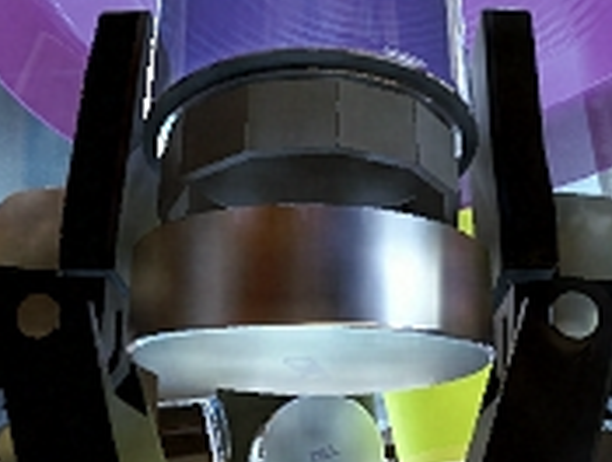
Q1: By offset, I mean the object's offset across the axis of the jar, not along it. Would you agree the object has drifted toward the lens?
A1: No
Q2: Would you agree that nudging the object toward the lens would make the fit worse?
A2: No
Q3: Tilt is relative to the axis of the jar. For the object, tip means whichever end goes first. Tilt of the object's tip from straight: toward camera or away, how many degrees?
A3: Toward, 7°
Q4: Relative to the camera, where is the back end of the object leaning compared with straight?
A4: Away from the camera
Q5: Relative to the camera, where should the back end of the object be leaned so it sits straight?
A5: Toward the camera
